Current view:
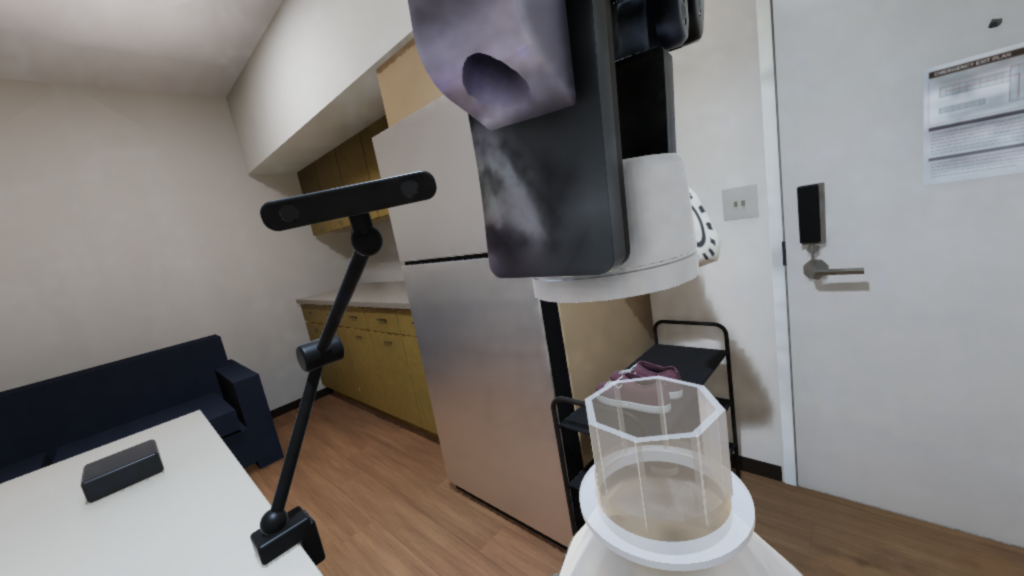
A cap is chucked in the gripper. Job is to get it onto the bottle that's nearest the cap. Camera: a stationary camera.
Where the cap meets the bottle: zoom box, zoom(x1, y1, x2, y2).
zoom(510, 180, 800, 470)
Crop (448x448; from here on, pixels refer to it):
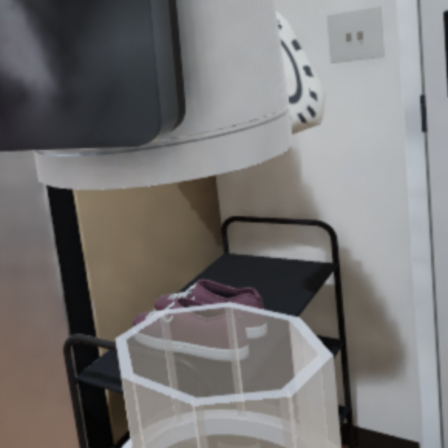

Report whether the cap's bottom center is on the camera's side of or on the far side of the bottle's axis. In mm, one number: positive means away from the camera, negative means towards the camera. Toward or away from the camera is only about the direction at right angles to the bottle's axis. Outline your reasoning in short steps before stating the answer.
Bottom at (158, 158), bottle at (214, 345)
Gap along the axis ≈ 23.9 mm
Pushed straight on, it lands at (181, 332)
Its miss has a component of 15.3 px away from the camera
Scale that way ≈ 3.75 px/mm
Offset = 15.3 / 3.75 = 4.1 mm
Answer: 4.1

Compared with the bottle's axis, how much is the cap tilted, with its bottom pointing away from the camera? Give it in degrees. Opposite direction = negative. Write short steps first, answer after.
If it were straight, the cap would be seen about 79° from end-on
It's seen about 79° from end-on
Its back end leans 79 - 79 = 0°
Answer: 0

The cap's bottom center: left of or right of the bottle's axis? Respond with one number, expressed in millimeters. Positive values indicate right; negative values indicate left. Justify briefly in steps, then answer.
Bottom at (158, 158), bottle at (214, 345)
Gap along the axis ≈ 23.9 mm
Pushed straight on, it lands at (181, 332)
Its miss has a component of 31.0 px left
Scale that way ≈ 8.06 px/mm
Offset = 31.0 / 8.06 = 3.8 mm
Answer: -3.8
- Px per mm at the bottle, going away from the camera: 4.0
